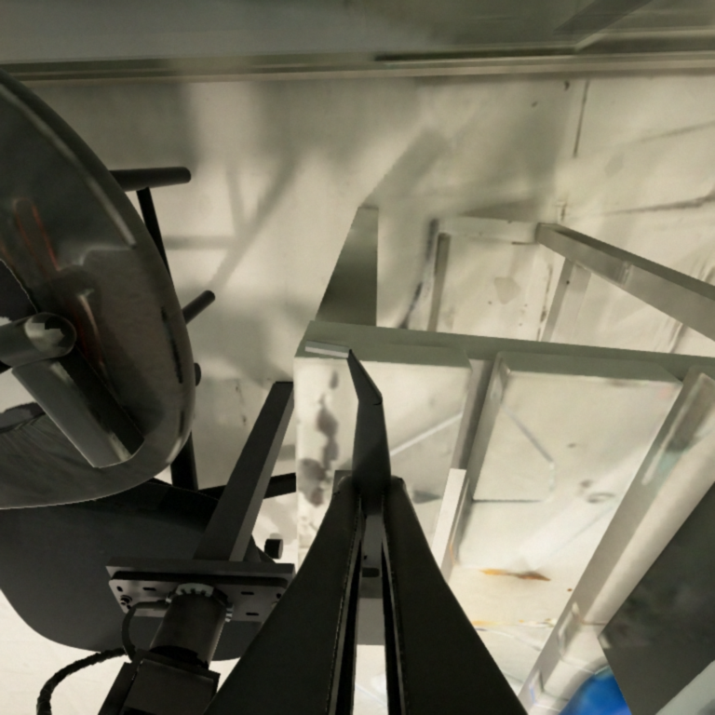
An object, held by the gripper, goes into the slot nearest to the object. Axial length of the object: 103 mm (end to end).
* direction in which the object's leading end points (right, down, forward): [0.04, 0.71, 0.70]
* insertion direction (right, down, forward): [0.02, 0.88, 0.47]
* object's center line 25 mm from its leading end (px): (371,534)
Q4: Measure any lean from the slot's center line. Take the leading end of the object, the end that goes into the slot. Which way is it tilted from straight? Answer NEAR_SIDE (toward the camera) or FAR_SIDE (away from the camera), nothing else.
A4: FAR_SIDE
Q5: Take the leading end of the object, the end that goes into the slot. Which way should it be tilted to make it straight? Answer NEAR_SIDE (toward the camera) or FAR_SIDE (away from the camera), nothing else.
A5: NEAR_SIDE
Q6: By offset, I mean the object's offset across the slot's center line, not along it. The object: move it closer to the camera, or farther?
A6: Closer
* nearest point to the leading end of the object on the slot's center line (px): (365,567)
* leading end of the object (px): (372,562)
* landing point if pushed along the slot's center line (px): (372,567)
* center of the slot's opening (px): (365,572)
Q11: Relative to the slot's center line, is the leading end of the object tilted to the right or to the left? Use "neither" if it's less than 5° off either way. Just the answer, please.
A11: neither
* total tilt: 17°
